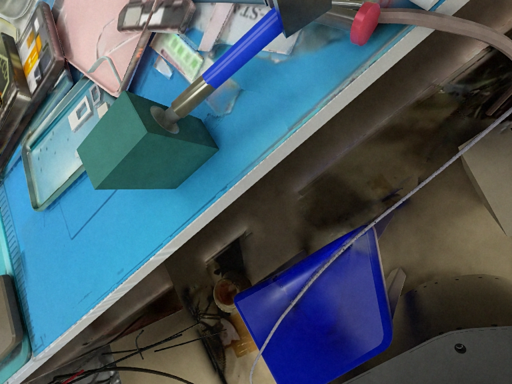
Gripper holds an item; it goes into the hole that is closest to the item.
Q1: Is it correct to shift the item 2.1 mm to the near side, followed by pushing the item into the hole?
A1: No. Tilt the item's back end 4° left and 5° to the far side, pivoting on its leading end. Then make that move, and guide it straight in.
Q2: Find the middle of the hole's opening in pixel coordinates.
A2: (165, 119)
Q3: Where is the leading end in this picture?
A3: (170, 117)
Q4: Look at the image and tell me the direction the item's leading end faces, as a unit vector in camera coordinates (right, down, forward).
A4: [-0.78, 0.47, 0.40]
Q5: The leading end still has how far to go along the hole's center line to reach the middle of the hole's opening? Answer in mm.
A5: 1.8 mm
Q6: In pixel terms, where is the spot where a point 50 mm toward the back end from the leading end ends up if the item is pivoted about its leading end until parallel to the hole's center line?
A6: (244, 38)
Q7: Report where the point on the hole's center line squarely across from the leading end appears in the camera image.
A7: (167, 117)
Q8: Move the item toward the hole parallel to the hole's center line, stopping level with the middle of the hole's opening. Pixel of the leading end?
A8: (167, 119)
